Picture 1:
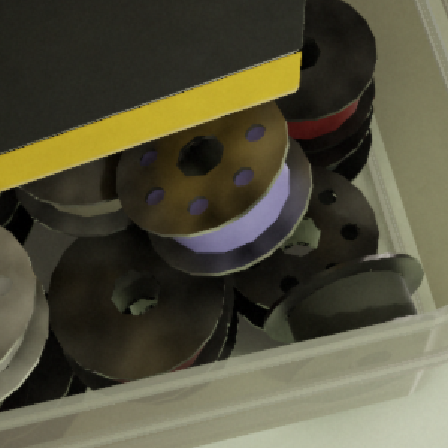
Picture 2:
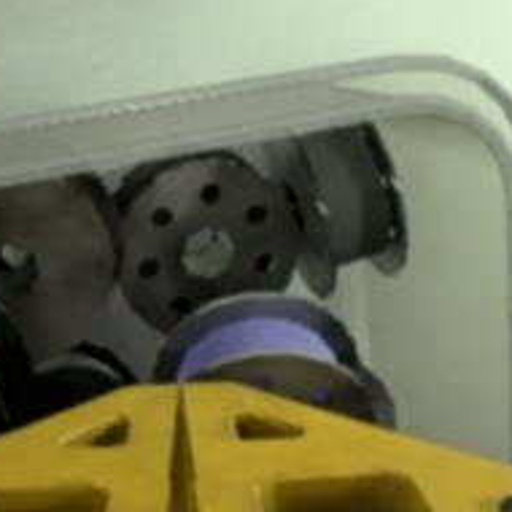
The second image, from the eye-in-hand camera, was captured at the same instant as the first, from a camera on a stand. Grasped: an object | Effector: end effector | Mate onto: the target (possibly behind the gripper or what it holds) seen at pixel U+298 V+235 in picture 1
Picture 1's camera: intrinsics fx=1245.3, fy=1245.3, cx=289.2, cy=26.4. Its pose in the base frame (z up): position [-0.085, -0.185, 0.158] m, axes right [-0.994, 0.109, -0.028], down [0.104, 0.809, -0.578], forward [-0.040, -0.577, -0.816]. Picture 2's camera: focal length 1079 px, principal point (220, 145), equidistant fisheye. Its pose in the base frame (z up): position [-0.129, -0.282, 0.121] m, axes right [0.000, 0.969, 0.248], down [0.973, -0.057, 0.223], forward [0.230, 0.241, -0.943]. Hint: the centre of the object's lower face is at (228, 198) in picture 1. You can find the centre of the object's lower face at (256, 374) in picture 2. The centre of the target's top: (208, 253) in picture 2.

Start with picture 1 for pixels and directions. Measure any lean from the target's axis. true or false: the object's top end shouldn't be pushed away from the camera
true
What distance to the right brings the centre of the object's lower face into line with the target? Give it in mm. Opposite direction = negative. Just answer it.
8
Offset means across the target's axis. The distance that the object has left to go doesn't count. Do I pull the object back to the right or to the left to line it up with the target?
right
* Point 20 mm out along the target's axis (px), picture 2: (259, 321)
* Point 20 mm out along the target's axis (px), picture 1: (294, 159)
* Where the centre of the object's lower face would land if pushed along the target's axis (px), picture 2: (219, 320)
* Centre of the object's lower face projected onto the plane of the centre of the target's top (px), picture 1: (236, 251)
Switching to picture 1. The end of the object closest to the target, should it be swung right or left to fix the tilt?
It should be swung left.
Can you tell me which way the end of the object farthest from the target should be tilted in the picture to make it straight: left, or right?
Right
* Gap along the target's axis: 15 mm
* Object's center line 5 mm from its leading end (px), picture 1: (212, 174)
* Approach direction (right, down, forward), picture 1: [0.03, 0.58, 0.82]
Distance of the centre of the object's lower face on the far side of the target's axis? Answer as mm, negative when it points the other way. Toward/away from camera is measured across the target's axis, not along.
-1
